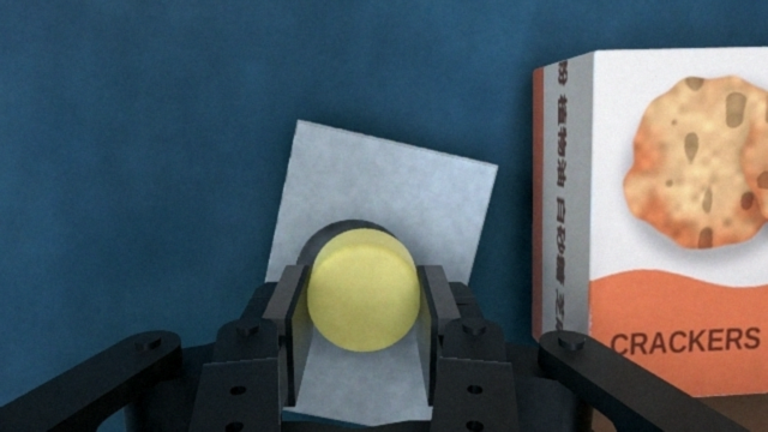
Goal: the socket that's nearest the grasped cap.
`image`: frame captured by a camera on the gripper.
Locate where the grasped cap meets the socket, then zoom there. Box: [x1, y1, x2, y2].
[230, 152, 510, 432]
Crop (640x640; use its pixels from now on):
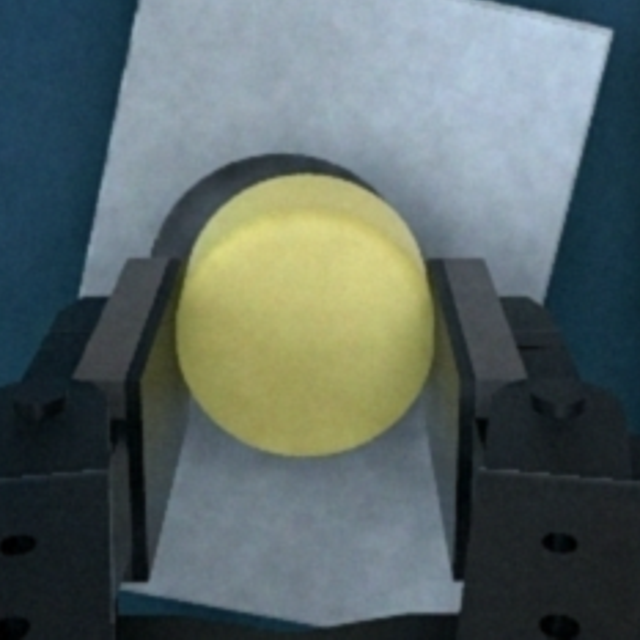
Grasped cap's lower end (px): [306, 290]
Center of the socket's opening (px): [281, 285]
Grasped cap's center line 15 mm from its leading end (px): [305, 331]
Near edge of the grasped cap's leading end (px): [304, 173]
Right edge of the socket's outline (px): [415, 282]
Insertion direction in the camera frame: [-0.05, -0.16, 0.99]
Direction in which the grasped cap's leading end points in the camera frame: [-0.03, -0.21, 0.98]
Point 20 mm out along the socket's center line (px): [281, 331]
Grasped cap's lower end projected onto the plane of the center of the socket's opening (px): [305, 279]
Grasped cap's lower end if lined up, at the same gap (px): [281, 297]
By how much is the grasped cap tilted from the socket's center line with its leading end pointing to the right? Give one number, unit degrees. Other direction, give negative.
1
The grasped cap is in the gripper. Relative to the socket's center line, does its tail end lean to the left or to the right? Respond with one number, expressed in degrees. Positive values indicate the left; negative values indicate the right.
1
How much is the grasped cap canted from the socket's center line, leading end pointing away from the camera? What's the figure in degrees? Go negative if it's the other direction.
-3
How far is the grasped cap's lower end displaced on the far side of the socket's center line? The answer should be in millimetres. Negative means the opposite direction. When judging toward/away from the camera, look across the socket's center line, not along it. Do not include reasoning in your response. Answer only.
-0.8
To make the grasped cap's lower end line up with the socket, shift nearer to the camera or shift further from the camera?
Further
